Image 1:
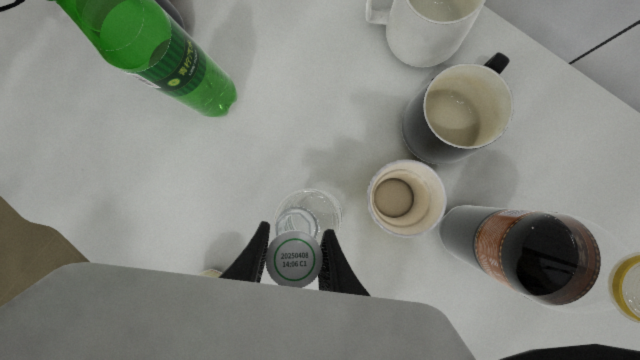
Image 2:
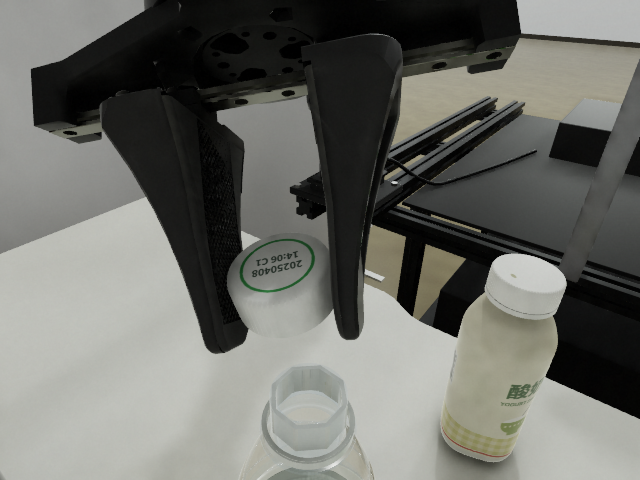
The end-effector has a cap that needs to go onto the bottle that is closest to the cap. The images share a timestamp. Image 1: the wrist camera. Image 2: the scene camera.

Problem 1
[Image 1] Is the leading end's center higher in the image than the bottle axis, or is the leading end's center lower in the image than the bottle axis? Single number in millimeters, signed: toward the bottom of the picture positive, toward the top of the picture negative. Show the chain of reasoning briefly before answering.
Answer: Leading end at (293, 257), bottle at (293, 230)
Gap along the axis ≈ 29.5 mm
Pushed straight on, it lands at (301, 248)
Its miss has a component of 18.0 px toward the bottom of the picture
Scale that way ≈ 1.49 px/mm
Offset = 18.0 / 1.49 = 12.1 mm
Answer: 12.1
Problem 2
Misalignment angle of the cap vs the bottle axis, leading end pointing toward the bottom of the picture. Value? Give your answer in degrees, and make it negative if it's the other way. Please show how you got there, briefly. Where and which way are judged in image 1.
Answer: Leading end at (293, 257)
10 mm back along its center line: (294, 258)
If it were straight, that would be at (290, 261)
The difference has a component of 2.1 px toward the top of the picture
At about 1.86 px/mm, that's 2.1 / 1.86 = 1.1 mm
Its tail end leans asin(1.1 / 10) = 6° that way, so its leading end points toward the bottom of the picture
Answer: 6
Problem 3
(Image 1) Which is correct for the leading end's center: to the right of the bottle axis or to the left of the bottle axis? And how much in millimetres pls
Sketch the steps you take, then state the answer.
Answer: Leading end at (293, 257), bottle at (293, 230)
Gap along the axis ≈ 29.5 mm
Pushed straight on, it lands at (301, 248)
Its miss has a component of 8.2 px right
Scale that way ≈ 1.46 px/mm
Offset = 8.2 / 1.46 = 5.6 mm
Answer: 5.6 mm right
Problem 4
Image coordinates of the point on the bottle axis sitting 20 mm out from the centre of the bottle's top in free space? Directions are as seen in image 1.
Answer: (287, 233)
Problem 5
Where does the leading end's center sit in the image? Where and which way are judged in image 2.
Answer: (289, 297)
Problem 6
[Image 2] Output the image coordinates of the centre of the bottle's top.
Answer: (308, 393)
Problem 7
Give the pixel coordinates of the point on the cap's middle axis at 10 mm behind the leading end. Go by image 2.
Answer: (280, 274)
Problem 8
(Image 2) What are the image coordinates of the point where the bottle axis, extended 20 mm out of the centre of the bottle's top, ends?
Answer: (309, 348)
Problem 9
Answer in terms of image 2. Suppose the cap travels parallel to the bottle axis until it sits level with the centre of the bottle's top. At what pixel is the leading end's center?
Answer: (290, 364)
